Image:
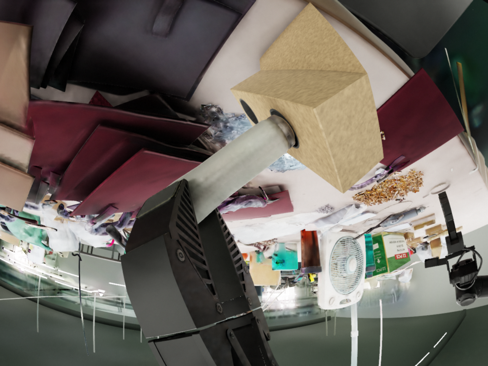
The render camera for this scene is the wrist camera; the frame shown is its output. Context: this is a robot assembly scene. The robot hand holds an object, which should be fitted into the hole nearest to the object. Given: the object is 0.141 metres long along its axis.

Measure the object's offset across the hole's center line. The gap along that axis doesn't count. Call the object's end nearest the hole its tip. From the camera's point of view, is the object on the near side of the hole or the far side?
The near side.
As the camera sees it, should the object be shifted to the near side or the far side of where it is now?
the far side
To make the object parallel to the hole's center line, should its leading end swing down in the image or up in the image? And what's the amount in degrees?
down, 1 degree
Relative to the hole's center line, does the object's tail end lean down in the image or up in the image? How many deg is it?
down, 1 degree
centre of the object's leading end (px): [286, 127]
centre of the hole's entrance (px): [284, 128]
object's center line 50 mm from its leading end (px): [221, 175]
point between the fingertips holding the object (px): [183, 201]
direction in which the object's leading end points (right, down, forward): [0.80, -0.60, -0.01]
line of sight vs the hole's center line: 73 degrees
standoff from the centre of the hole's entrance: 1.0 mm
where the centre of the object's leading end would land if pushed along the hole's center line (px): [287, 126]
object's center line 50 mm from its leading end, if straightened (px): [220, 174]
